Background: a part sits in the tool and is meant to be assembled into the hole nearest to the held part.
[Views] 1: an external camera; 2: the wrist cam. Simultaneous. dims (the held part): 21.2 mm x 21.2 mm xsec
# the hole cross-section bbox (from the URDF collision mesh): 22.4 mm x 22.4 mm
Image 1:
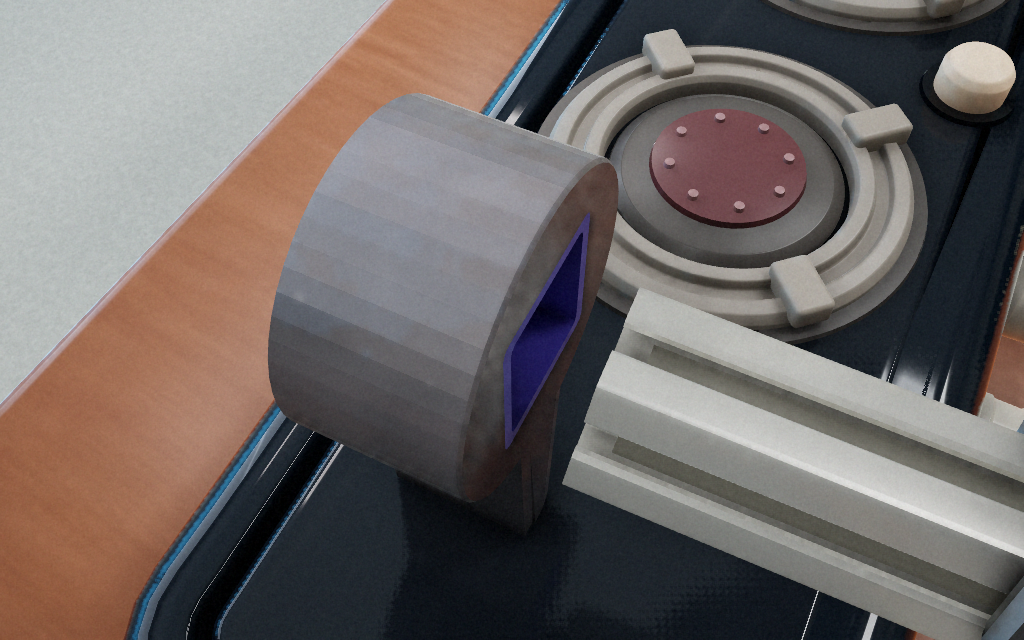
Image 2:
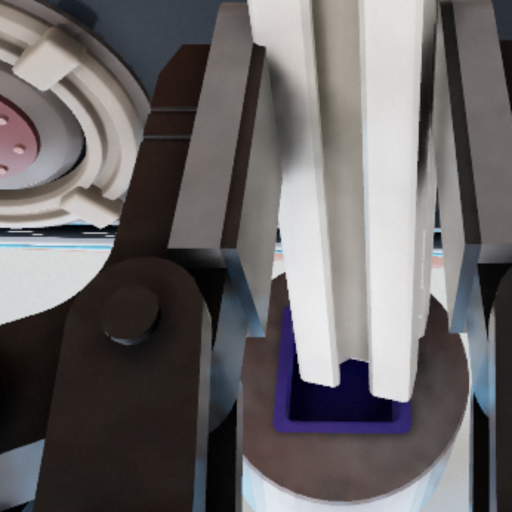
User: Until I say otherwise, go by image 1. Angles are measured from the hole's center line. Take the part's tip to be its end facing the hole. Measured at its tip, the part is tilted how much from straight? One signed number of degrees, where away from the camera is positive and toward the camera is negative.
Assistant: -7°
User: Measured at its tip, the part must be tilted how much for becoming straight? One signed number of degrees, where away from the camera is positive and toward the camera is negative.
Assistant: +7°
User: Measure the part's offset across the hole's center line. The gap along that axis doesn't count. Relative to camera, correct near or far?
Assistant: Far
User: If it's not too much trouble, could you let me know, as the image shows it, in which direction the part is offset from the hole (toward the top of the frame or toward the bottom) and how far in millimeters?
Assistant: Toward the bottom of the frame, 3.7 mm
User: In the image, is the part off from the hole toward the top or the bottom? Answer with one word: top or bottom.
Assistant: bottom
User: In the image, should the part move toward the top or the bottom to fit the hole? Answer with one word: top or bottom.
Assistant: top
